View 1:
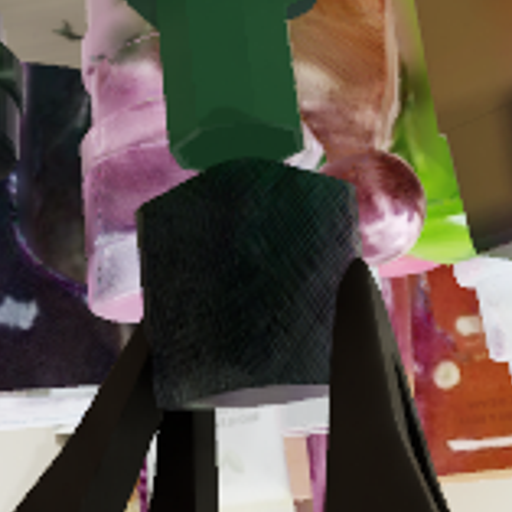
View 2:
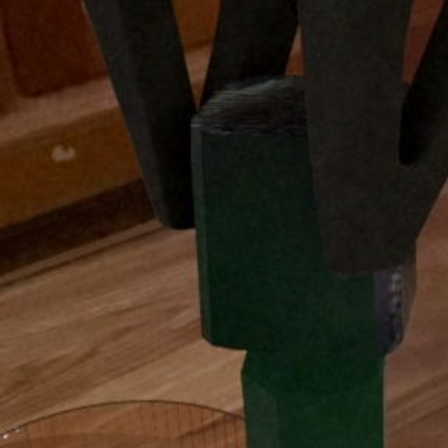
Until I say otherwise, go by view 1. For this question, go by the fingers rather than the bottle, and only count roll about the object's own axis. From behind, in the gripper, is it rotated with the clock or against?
against
